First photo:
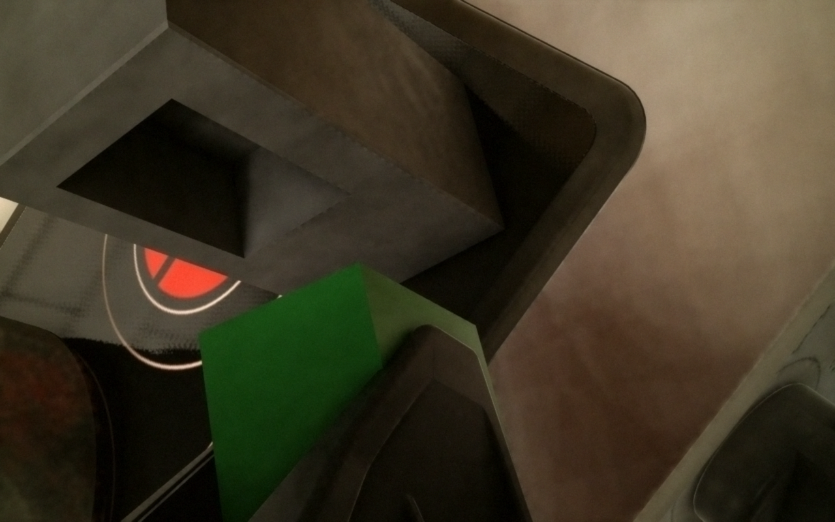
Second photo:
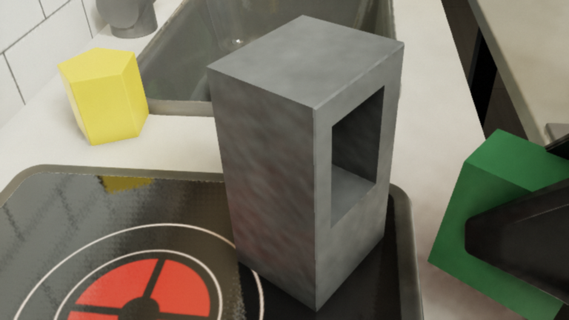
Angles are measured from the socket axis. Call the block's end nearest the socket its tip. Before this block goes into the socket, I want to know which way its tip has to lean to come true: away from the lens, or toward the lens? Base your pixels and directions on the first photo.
Away from the lens
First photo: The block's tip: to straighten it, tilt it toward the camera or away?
Away, by 3°.
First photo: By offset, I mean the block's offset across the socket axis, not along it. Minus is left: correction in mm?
-18.4 mm
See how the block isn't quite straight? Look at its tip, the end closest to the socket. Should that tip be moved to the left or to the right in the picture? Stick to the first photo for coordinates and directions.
Right
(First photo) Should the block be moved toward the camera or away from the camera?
away from the camera
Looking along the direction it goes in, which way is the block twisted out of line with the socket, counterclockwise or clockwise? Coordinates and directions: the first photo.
It's twisted 8° clockwise out of line.
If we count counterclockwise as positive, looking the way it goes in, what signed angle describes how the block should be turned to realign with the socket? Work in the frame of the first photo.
8°
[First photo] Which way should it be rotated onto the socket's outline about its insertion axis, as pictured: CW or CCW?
CCW
